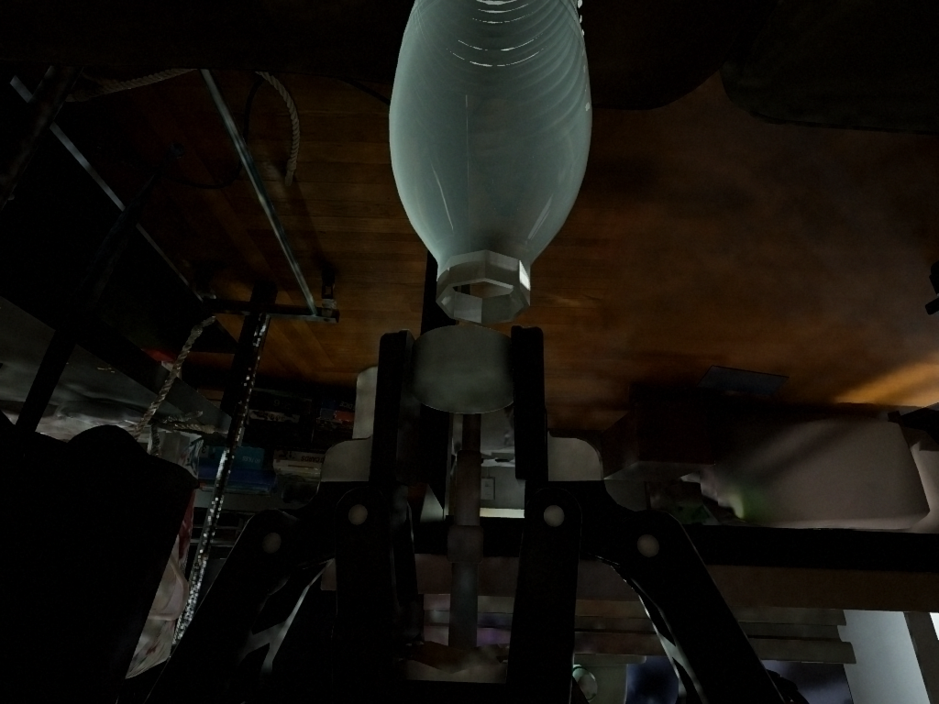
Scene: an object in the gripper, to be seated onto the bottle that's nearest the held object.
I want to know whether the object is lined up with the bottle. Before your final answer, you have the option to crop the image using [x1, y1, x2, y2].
[370, 240, 600, 470]
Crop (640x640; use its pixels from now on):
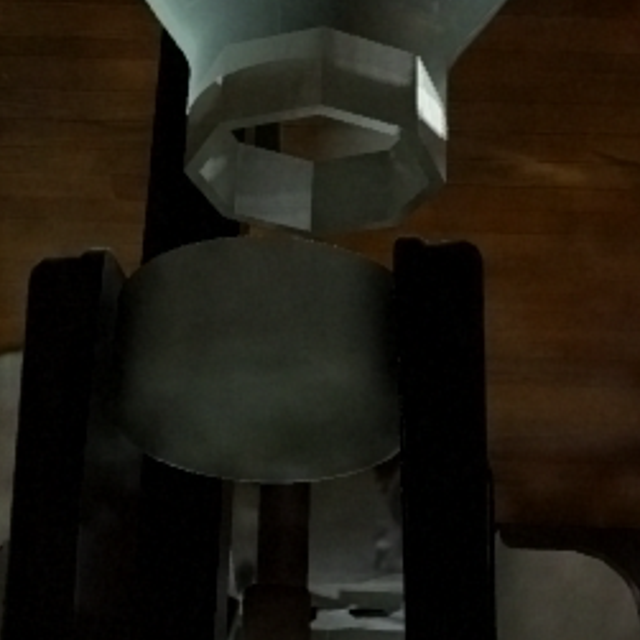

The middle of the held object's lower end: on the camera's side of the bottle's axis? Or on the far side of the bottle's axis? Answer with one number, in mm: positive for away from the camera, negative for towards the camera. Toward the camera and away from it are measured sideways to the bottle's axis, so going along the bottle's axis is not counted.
8.7

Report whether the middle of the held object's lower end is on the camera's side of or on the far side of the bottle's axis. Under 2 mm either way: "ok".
Far side

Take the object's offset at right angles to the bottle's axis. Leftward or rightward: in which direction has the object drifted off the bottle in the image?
Leftward

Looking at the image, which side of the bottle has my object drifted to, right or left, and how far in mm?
Left, 3.9 mm

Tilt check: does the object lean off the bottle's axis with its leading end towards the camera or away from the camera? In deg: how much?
5° away

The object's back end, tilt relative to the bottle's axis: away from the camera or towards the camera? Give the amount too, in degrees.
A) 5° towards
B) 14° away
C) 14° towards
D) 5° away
A
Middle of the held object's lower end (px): (269, 315)
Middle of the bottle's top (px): (314, 178)
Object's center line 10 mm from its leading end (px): (264, 409)
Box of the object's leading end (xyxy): [116, 233, 422, 383]
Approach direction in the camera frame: [0.04, -0.91, 0.41]
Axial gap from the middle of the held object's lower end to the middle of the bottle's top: 10.6 mm
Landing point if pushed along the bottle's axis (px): (273, 220)
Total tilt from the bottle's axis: 5°
